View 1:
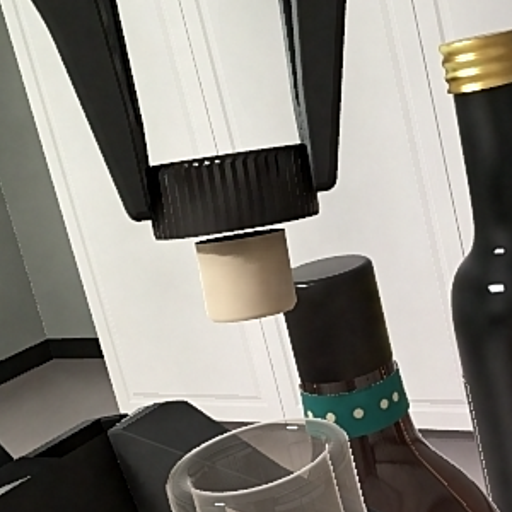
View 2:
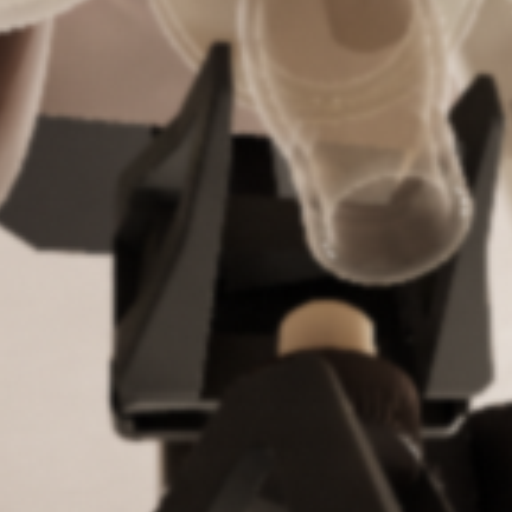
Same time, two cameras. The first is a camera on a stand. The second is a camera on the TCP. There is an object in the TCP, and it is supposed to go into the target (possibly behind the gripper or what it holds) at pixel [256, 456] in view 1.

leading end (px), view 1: (253, 313)
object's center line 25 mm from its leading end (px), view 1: (228, 168)
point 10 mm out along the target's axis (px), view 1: (242, 399)
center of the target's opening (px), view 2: (390, 227)
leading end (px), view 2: (326, 329)
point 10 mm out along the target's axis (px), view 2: (401, 267)
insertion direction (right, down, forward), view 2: [-0.17, -0.82, 0.55]
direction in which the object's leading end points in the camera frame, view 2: [-0.04, -0.82, 0.58]
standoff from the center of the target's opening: 20 mm
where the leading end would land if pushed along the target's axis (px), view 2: (312, 245)
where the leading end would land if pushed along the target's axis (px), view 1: (280, 419)
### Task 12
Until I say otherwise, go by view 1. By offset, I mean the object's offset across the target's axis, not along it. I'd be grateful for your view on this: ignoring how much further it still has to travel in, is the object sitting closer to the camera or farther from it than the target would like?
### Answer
farther
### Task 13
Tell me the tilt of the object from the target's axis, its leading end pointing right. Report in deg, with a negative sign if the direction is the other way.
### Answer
-4.7
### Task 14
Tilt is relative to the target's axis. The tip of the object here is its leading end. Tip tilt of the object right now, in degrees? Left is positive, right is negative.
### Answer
+4.7°
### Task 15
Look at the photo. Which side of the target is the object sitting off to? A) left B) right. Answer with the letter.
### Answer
B
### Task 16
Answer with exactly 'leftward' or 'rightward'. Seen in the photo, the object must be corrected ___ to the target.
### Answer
leftward
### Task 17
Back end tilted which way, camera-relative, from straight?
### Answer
Away from the camera.
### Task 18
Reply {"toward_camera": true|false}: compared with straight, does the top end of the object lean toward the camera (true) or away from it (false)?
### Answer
{"toward_camera": false}
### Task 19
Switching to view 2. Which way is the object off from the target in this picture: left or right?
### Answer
left
